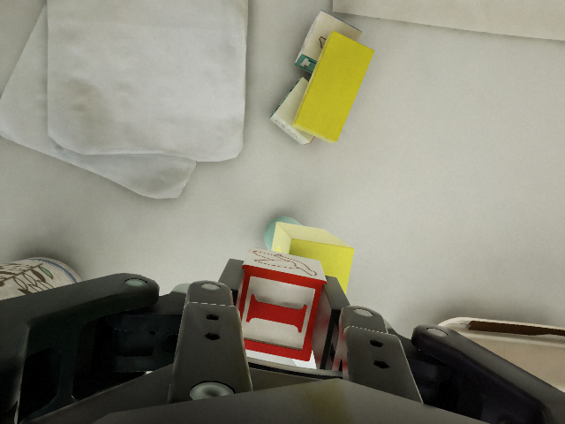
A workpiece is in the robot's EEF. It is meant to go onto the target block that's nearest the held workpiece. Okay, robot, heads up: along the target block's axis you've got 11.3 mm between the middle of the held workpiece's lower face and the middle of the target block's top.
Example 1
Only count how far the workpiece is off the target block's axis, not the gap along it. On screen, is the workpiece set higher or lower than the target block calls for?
lower
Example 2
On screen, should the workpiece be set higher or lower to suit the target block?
higher
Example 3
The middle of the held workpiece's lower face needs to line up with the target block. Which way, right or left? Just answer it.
right
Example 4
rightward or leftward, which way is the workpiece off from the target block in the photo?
leftward
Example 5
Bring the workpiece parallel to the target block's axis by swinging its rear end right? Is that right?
yes
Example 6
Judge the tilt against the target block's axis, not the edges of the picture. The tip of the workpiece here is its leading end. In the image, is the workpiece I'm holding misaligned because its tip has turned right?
Yes
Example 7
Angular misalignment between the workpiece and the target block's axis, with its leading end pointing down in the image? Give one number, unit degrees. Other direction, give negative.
-1.0
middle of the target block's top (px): (317, 275)
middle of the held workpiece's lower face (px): (277, 287)
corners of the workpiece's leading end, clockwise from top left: (249, 245), (320, 260), (305, 328), (235, 314)
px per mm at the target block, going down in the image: 2.2
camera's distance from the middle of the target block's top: 19.4 cm
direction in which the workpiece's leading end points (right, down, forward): [0.01, -0.13, 0.99]
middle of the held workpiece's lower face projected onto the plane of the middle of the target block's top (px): (274, 280)
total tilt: 8.0°
